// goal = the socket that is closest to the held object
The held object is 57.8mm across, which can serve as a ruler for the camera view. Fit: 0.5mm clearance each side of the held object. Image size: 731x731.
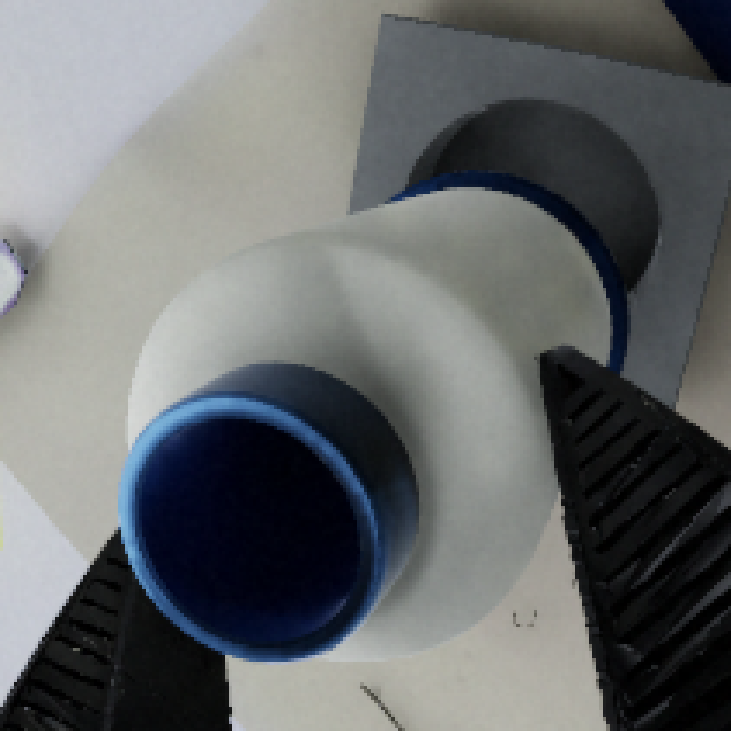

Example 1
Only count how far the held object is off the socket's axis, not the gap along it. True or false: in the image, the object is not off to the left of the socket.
False
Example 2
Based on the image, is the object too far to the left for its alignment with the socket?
Yes
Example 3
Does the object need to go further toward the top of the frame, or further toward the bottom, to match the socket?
Further toward the top
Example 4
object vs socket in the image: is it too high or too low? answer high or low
low
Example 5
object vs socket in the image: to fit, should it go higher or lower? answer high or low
high
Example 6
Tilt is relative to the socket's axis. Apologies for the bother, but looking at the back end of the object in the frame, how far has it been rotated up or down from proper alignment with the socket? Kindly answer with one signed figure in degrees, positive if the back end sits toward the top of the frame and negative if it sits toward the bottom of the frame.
+3°
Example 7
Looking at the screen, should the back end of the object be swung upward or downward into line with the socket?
downward
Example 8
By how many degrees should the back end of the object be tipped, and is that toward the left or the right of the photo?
2°, toward the right.
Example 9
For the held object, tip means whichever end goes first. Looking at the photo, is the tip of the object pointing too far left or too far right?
It's pointing too far right.
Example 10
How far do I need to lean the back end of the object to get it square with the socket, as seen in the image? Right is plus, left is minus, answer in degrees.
2°
